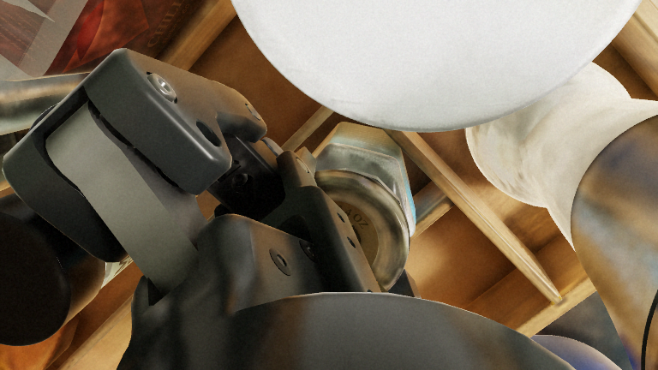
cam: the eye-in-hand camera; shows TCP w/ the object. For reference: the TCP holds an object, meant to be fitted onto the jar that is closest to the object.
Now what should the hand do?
Swing the object's rear end 3° closer to the camera, pivoting on its leading end. Shift the object 2.1 mm right. Then slide it straight on.
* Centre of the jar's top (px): (345, 229)
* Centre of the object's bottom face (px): (336, 237)
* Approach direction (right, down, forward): [0.12, -0.28, 0.95]
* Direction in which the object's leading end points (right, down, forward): [0.13, -0.33, 0.94]
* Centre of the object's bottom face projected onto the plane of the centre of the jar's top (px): (339, 228)
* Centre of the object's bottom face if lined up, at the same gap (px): (342, 239)
